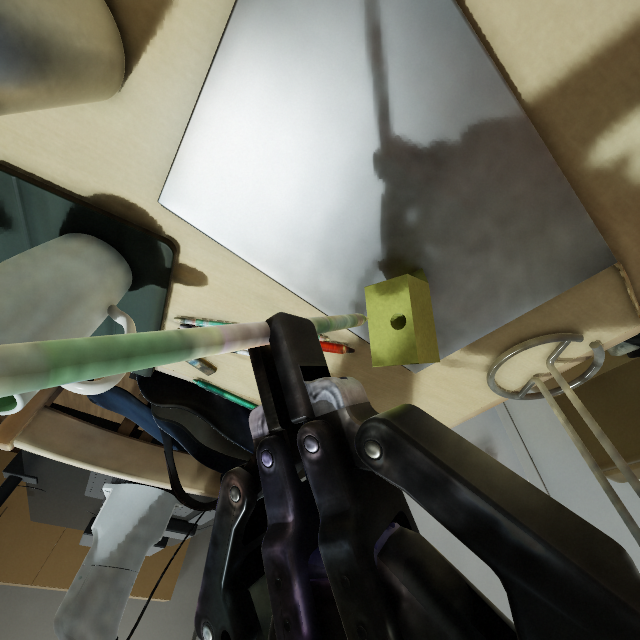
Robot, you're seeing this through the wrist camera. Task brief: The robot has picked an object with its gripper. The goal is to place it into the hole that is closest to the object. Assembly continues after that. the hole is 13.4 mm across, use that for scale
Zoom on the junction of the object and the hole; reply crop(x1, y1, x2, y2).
crop(310, 270, 410, 370)
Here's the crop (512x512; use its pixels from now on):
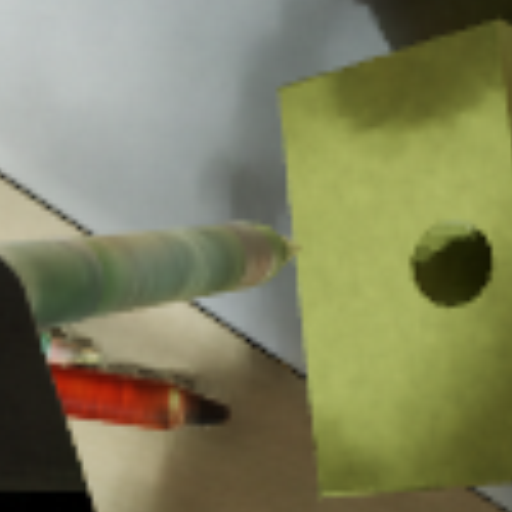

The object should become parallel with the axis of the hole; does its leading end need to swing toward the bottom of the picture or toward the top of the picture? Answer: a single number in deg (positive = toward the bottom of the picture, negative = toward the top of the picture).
6

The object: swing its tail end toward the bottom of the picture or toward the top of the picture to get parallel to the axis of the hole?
up

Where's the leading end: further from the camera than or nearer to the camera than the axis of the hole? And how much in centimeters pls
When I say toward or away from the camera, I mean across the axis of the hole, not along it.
further, 0.50 cm

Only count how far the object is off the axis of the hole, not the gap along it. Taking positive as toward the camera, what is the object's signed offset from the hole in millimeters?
-5.0 mm

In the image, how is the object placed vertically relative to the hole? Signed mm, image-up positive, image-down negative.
-1.4 mm

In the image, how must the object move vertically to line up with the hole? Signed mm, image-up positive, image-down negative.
+1.4 mm

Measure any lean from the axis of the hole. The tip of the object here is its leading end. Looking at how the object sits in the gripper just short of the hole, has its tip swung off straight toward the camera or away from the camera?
Its tip has swung 15° away from the camera.

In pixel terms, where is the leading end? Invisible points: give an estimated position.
[295, 248]

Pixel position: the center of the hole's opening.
[451, 263]

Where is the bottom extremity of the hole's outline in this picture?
[443, 307]

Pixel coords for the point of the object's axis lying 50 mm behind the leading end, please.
[137, 270]

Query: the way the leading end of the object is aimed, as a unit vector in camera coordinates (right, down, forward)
[0.49, -0.05, 0.87]

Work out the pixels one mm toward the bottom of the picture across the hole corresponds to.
6.6

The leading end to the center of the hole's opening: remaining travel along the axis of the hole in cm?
3.42 cm

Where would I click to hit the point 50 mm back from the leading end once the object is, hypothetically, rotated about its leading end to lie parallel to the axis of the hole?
[44, 208]

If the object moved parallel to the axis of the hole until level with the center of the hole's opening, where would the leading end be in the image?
[420, 267]
